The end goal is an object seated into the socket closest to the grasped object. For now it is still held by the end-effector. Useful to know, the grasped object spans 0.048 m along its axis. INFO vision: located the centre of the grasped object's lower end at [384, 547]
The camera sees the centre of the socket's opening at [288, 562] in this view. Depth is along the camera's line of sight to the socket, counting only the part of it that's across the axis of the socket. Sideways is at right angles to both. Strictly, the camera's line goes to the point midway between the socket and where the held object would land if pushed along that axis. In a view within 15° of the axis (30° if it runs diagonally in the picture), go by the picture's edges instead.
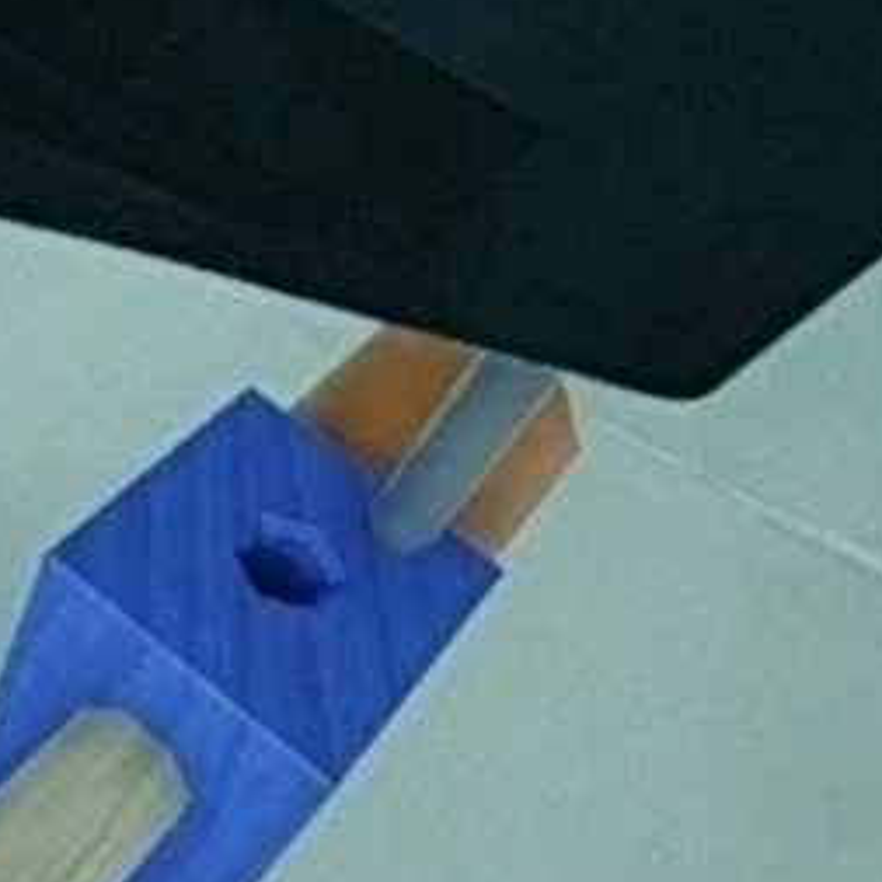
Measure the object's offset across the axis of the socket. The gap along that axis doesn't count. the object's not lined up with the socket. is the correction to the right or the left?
to the left
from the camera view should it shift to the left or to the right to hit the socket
to the left
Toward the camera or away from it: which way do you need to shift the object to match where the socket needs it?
Toward
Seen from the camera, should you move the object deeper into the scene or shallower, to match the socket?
Shallower
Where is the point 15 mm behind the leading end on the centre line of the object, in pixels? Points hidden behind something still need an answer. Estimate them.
[502, 387]
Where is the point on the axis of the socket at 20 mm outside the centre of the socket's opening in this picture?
[427, 331]
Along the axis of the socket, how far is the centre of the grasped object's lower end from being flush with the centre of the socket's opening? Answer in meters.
0.001 m
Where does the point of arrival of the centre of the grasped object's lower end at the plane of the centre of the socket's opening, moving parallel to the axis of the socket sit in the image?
[377, 557]
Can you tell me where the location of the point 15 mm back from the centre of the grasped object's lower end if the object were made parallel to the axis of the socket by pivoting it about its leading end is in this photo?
[496, 384]
